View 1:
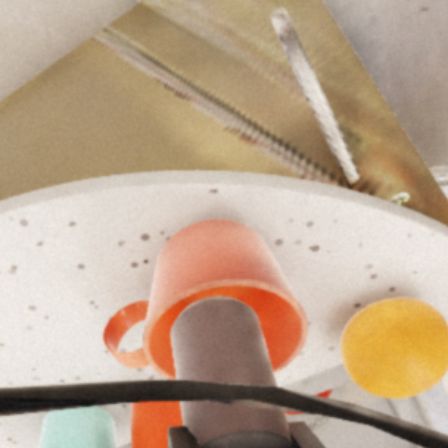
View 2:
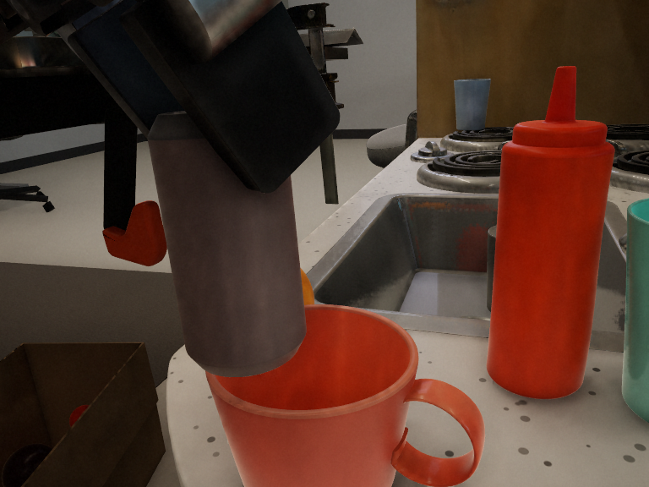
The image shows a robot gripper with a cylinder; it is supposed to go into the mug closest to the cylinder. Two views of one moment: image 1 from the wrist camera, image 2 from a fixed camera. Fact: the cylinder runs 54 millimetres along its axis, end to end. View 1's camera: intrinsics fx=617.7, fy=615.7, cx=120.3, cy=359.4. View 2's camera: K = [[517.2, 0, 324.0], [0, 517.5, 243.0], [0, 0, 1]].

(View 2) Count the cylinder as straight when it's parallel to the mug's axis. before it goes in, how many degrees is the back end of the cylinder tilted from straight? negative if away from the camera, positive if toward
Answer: -2°

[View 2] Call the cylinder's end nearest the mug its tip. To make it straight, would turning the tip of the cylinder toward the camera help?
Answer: No

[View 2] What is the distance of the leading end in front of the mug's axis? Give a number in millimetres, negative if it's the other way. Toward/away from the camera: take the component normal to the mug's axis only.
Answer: 19

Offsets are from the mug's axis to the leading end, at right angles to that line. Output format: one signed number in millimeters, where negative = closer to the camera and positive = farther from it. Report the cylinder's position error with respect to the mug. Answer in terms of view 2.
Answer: -19

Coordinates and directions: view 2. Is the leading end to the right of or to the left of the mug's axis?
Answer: Left

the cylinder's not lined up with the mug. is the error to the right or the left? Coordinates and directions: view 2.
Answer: to the left
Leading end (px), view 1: [212, 322]
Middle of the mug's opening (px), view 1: [224, 340]
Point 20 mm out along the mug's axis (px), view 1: [232, 385]
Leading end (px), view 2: [249, 350]
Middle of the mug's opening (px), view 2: [311, 350]
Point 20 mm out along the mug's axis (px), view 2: [306, 283]
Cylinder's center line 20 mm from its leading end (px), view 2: [237, 269]
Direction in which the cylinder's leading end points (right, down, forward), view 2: [0.08, 0.95, 0.29]
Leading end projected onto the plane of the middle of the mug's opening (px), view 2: [254, 397]
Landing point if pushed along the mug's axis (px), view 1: [208, 294]

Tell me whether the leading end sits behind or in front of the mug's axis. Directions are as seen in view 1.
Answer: In front
